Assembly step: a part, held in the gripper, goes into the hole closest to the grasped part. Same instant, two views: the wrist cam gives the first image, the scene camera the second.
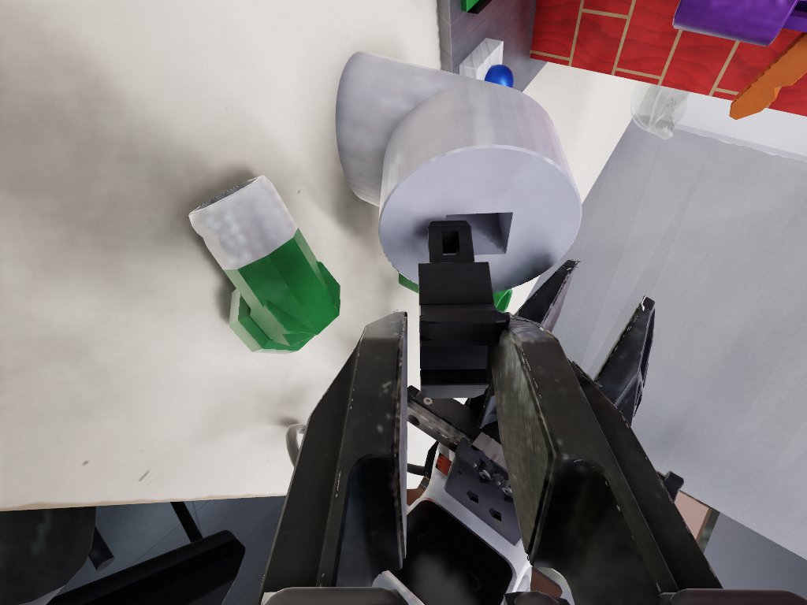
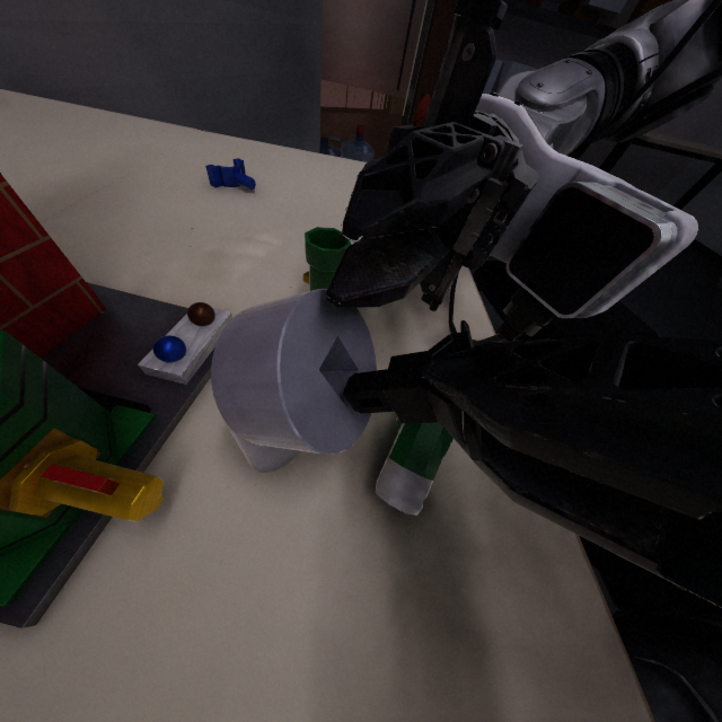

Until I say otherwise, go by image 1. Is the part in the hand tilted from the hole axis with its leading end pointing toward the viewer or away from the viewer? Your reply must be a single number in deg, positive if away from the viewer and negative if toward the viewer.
-5

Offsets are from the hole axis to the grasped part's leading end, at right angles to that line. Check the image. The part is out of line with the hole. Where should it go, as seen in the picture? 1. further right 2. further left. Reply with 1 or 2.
1

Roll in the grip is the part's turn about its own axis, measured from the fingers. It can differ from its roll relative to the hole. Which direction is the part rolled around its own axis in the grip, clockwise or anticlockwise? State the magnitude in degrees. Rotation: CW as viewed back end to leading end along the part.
Anticlockwise, 1°

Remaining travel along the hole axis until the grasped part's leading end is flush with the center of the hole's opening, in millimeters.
1.7 mm

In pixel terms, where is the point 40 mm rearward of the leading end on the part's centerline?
(456, 353)

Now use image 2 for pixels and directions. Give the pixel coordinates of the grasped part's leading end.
(351, 394)

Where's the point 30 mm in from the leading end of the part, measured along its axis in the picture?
(429, 386)

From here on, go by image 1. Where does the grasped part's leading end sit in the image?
(448, 229)

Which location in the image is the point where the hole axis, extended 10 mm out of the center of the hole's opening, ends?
(480, 259)

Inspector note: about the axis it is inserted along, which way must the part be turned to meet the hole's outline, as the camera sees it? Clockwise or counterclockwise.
counterclockwise

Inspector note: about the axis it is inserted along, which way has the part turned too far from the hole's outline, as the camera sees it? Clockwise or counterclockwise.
clockwise

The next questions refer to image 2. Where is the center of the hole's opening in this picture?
(341, 370)

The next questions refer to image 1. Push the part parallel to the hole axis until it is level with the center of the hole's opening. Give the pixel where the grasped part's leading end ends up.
(447, 225)

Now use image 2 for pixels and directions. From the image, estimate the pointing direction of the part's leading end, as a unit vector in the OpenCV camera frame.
[-0.88, 0.14, 0.45]

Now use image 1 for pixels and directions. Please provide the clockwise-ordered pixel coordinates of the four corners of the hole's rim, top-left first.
(445, 214), (513, 212), (505, 254), (445, 256)

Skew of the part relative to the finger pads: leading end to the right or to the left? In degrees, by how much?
0°

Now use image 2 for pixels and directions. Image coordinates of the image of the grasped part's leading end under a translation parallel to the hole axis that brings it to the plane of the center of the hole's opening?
(347, 394)

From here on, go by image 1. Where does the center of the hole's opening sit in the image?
(477, 235)

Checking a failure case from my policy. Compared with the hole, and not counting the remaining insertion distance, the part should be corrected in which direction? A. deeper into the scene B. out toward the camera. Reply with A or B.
A
